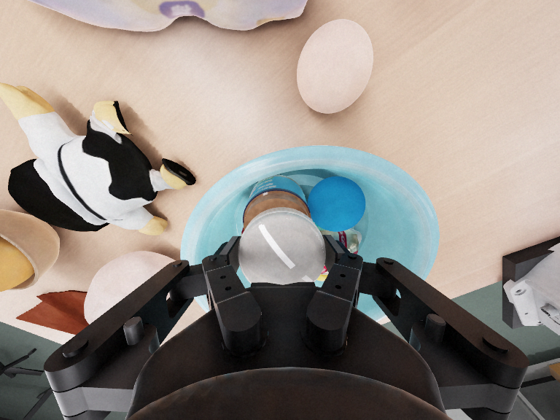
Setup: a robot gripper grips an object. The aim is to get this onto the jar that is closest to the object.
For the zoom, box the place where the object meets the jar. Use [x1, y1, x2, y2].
[230, 160, 370, 300]
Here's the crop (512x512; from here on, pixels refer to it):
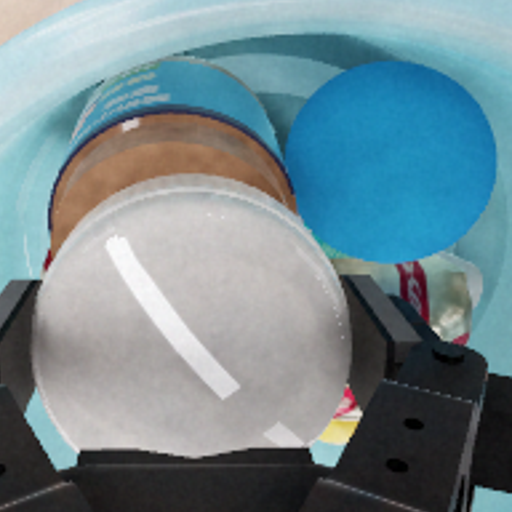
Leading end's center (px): (190, 314)
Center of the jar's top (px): (173, 254)
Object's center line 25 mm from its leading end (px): (191, 364)
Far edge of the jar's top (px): (175, 349)
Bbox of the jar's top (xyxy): [51, 142, 295, 348]
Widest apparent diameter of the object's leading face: 288 px
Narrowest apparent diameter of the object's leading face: 268 px
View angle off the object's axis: 24°
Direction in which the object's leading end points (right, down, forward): [0.00, -0.21, 0.98]
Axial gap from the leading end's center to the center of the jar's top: 13 mm
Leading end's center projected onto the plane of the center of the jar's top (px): (189, 283)
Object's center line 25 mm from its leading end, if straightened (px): (192, 391)

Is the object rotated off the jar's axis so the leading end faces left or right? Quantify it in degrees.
0°

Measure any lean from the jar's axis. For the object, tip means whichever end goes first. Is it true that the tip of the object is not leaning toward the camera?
Yes

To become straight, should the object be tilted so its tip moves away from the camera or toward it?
It should be tilted so its tip moves toward the camera.

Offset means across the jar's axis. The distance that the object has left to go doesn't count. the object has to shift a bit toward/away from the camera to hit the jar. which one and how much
toward, 9 mm

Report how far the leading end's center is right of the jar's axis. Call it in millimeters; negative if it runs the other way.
4

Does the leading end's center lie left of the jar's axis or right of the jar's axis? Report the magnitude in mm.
Right, 4 mm
